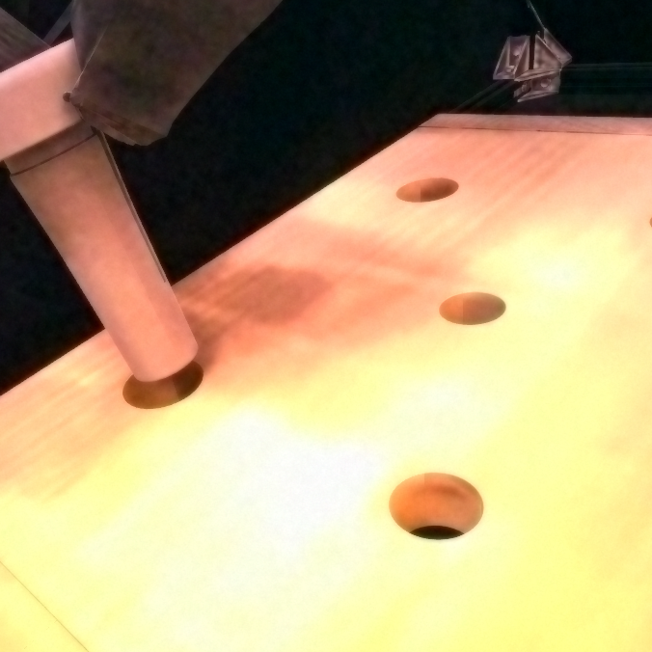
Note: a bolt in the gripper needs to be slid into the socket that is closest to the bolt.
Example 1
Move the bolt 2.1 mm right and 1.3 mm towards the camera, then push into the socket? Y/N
No. That move goes the wrong way. Tilt the bolt's back end 9.0° right and 8.0° towards the camera, pivoting on its lower end. Move the bolt 2.1 mm left and 1.3 mm towards the camera. Then push it straight in.

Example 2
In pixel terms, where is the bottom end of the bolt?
(167, 361)

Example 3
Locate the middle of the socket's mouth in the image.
(162, 382)

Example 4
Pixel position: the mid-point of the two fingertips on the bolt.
(24, 141)

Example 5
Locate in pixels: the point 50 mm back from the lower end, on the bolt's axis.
(31, 108)

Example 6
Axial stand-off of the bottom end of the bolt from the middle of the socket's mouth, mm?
3.3 mm

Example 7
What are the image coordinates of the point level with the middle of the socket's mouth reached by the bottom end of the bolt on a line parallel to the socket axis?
(171, 375)
